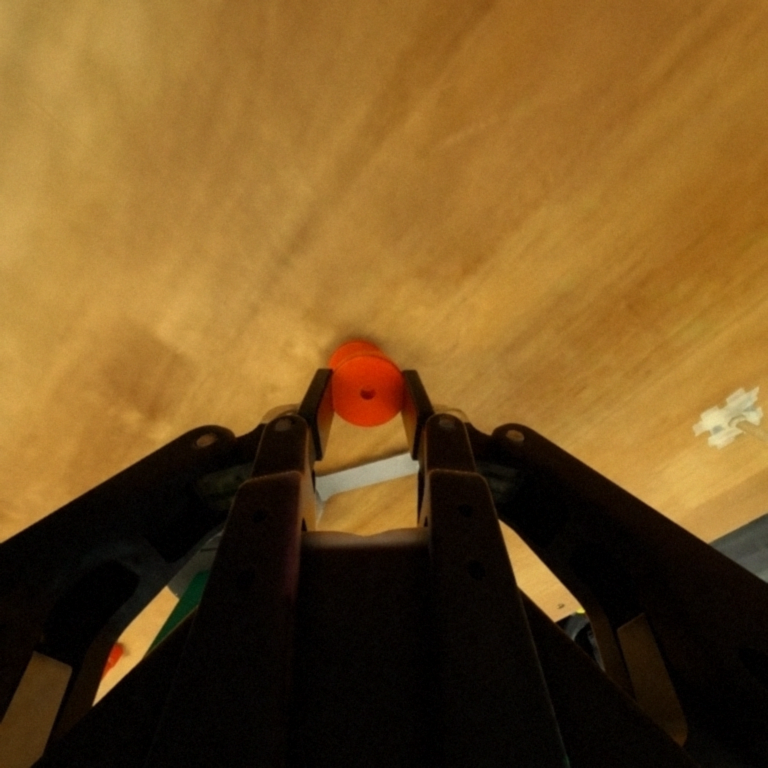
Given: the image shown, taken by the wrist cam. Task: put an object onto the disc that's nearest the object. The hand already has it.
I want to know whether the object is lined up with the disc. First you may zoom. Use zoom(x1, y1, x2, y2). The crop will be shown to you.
zoom(310, 280, 450, 420)
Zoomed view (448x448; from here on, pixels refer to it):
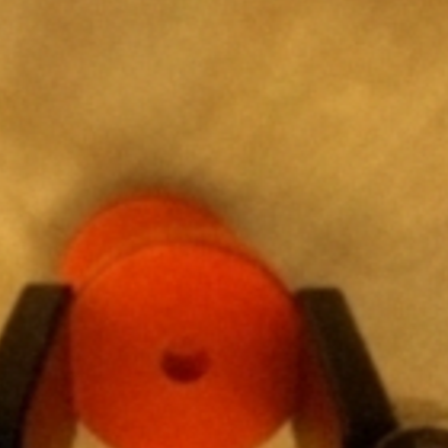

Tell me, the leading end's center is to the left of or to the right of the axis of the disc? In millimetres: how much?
6.0 mm right

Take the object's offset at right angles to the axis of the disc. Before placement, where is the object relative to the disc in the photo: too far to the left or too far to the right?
It's too far to the right.

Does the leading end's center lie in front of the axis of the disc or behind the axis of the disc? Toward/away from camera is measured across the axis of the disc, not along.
in front
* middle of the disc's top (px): (155, 292)
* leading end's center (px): (185, 338)
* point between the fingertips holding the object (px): (185, 338)
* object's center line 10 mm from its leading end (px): (185, 363)
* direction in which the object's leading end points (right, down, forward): [-0.06, -0.36, 0.93]
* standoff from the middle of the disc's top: 26.2 mm
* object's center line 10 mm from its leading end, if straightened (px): (184, 363)
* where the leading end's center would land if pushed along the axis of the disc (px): (187, 287)
